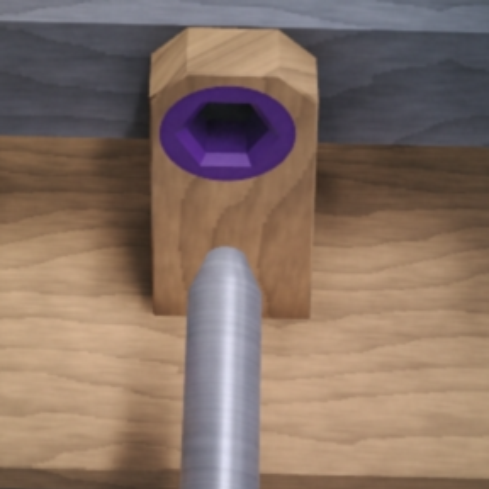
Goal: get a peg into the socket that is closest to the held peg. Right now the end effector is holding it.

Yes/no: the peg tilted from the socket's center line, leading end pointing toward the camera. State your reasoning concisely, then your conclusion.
If it were straight, the peg would be seen about 52° from end-on
It's seen about 62° from end-on
Its tail end leans 62 - 52 = 10° away from the camera, so its leading end points toward the camera
Final answer: Yes

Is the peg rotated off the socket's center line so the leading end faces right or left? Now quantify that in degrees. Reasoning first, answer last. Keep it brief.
Leading end at (225, 254)
20 mm back along its center line: (221, 426)
If it were straight, that would be at (224, 410)
The difference has a component of 3.7 px left
At about 9.84 px/mm, that's 3.7 / 9.84 = 0.4 mm
Its tail end leans asin(0.4 / 20) = 1° that way, so its leading end points right
Final answer: Right, 1°

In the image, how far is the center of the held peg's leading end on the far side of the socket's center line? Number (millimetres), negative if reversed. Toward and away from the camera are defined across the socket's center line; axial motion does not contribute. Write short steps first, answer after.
Leading end at (225, 254), socket at (227, 134)
Gap along the axis ≈ 24.1 mm
Pushed straight in, it lands at (227, 96)
Its miss has a component of 37.6 px toward the camera
Scale that way ≈ 5.75 px/mm
Offset = 37.6 / 5.75 = 6.5 mm
Final answer: -6.5
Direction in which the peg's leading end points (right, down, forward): [0.04, -0.90, 0.43]
